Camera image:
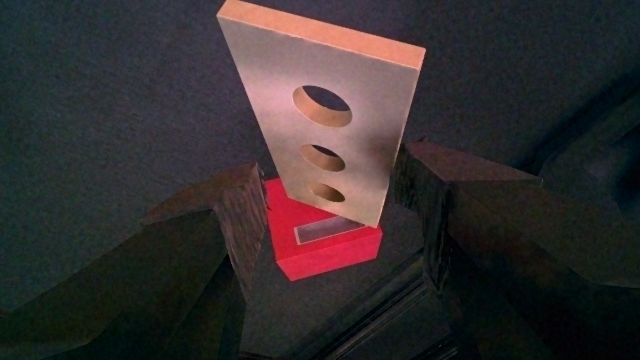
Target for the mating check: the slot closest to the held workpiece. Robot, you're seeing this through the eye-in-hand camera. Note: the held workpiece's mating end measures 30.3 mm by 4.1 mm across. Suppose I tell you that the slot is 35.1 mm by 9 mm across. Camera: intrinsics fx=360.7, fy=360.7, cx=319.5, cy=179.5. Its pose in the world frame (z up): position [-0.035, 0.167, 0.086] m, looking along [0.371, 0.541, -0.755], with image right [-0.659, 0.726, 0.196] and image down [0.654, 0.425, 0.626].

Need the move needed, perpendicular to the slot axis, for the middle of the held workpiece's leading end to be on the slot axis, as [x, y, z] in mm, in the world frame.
[-5.1, -5.1, -17.0]

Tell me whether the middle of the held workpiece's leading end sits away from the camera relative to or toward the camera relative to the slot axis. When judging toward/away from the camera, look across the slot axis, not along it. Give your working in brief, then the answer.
Leading end at (332, 207), slot at (330, 227)
Gap along the axis ≈ 73.8 mm
Pushed straight in, it lands at (338, 261)
Its miss has a component of 34.9 px toward the camera
Scale that way ≈ 1.9 px/mm
Offset = 34.9 / 1.9 = 18.4 mm
Answer: Toward

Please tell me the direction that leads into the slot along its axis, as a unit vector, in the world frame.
[0.57, 0.72, -0.39]

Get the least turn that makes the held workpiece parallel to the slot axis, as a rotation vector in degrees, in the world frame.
[1, -1, 0]

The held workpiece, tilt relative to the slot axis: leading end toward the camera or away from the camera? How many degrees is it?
1 degree away

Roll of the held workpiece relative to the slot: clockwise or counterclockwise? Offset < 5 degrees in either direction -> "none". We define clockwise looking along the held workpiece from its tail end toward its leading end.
Clockwise

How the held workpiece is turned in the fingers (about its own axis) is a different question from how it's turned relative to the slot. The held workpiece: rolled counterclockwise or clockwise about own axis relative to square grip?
Clockwise

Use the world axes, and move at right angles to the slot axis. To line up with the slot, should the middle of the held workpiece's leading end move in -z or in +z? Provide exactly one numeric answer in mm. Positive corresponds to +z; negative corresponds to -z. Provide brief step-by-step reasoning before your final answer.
Move right ≈ -1.8 mm, along [-0.74, 0.66, 0.13]
Move away from the camera ≈ 18.4 mm, along [-0.35, -0.21, -0.91]
z: -1.8 × 0.13 + 18.4 × -0.91 = -17.0 mm
Answer: -17.0

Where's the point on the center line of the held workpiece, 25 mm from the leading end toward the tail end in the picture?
(330, 172)

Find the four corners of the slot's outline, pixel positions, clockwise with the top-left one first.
(296, 227), (360, 210), (365, 226), (300, 243)

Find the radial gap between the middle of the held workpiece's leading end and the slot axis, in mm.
18.4
